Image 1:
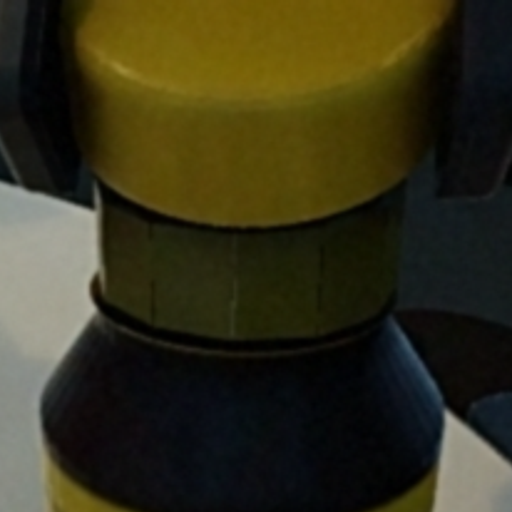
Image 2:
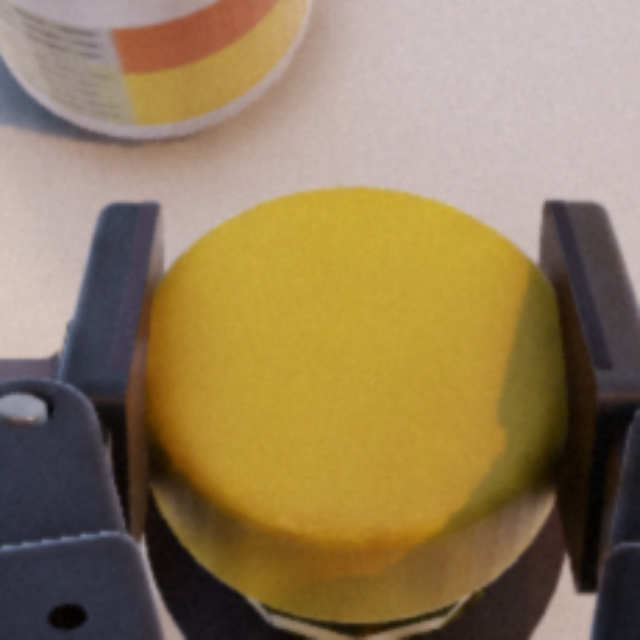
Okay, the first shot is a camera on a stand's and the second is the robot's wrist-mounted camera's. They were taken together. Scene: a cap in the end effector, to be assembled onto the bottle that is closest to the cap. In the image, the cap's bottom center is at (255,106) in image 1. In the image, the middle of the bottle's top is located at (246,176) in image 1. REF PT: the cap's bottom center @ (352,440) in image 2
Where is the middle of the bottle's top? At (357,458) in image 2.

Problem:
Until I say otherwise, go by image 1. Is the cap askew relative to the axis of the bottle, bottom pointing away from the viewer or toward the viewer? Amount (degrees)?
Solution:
away, 23°
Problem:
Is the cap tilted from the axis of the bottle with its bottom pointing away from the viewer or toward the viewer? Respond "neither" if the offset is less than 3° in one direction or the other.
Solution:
away
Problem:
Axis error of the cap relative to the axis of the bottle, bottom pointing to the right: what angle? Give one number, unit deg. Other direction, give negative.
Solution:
2
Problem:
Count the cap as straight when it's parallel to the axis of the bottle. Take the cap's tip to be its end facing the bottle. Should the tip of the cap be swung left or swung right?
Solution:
It should be swung left.
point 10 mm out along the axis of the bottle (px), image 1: (250,89)
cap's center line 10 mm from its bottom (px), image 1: (254,28)
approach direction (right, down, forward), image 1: [0.03, 0.86, 0.52]
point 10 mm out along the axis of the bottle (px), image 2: (358,440)
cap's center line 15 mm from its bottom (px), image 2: (356,350)
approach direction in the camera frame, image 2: [0.03, 0.36, 0.93]
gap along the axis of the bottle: 8.3 mm
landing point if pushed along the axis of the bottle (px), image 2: (351,455)
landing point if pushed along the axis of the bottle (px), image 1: (252,177)
